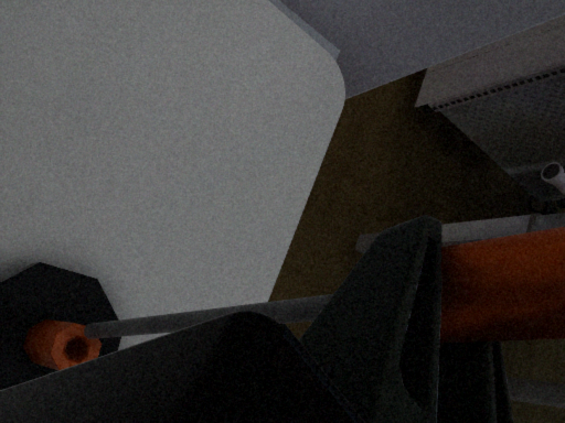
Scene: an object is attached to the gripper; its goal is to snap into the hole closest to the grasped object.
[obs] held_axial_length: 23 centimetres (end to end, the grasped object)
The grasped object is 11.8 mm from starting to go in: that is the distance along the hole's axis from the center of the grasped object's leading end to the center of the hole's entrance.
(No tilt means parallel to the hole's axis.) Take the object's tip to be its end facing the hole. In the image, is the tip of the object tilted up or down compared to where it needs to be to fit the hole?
down

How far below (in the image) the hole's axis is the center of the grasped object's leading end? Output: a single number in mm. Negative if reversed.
-7.6

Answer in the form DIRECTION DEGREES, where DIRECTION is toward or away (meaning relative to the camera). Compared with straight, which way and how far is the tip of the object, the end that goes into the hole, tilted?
toward 4

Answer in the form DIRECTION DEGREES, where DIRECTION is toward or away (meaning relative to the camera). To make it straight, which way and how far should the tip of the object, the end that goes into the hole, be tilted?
away 4
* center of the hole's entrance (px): (76, 348)
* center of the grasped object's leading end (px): (89, 331)
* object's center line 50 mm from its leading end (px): (151, 325)
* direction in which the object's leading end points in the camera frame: [-0.65, 0.18, 0.73]
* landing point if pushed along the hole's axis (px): (79, 330)
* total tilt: 7°
